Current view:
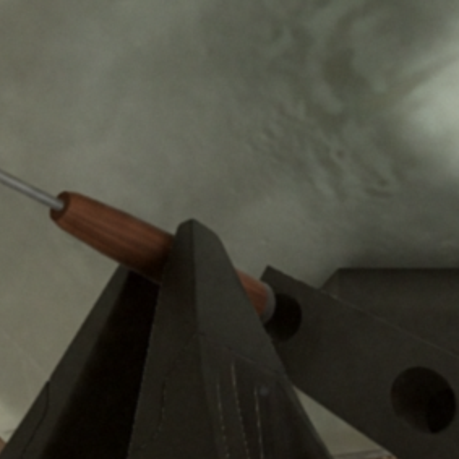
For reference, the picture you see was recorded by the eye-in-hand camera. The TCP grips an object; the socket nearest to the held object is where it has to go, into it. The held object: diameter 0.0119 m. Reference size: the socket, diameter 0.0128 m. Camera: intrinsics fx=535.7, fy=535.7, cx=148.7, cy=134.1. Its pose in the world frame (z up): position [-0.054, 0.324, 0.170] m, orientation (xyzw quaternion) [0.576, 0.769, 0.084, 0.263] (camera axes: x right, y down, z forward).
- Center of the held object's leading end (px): [259, 305]
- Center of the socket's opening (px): [279, 317]
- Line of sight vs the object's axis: 35.4°
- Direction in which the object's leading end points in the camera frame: [0.66, 0.46, 0.59]
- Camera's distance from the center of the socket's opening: 15.5 cm
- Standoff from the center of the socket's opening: 4 mm
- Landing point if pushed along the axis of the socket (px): [267, 310]
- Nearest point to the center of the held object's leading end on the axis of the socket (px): [271, 312]
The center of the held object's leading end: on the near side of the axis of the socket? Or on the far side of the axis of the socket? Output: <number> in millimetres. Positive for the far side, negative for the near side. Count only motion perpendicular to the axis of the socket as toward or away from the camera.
4
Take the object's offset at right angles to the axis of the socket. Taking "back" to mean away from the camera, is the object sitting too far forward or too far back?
too far back
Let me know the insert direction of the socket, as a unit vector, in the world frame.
[0.58, 0.66, -0.47]
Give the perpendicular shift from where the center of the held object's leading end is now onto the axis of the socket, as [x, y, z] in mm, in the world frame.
[-1.6, 3.0, 2.3]
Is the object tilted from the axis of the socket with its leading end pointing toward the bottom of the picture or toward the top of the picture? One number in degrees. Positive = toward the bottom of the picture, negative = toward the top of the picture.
-2.5
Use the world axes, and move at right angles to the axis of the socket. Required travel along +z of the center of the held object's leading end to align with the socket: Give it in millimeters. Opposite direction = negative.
2
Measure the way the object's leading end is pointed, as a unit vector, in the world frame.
[0.55, 0.67, -0.50]
